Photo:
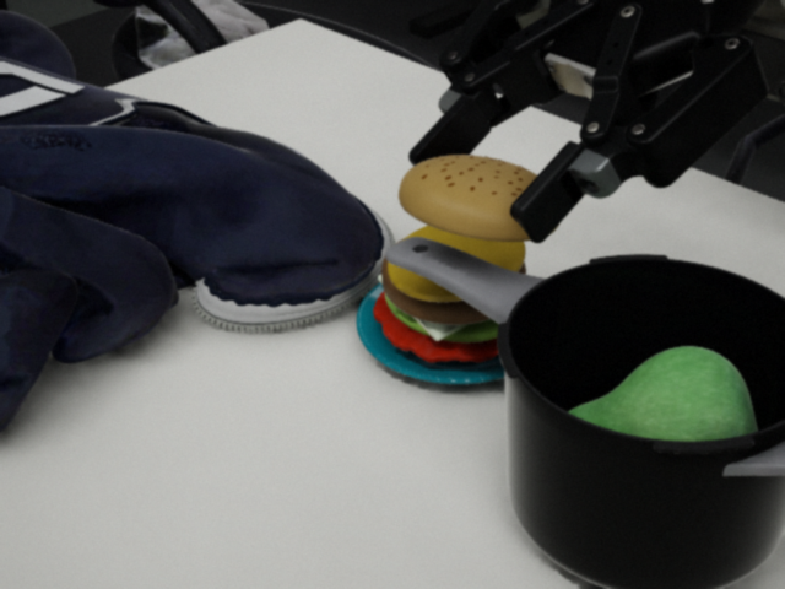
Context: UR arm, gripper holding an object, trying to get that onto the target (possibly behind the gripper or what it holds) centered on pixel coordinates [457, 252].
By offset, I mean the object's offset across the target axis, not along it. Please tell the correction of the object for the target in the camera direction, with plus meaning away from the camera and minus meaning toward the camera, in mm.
+42.5 mm

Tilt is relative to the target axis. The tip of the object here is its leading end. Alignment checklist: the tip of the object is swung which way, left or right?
left

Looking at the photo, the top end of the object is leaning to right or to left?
right

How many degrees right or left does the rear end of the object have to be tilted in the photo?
8.8° left.

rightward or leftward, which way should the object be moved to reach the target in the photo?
leftward

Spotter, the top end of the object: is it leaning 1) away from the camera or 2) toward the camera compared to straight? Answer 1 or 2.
1
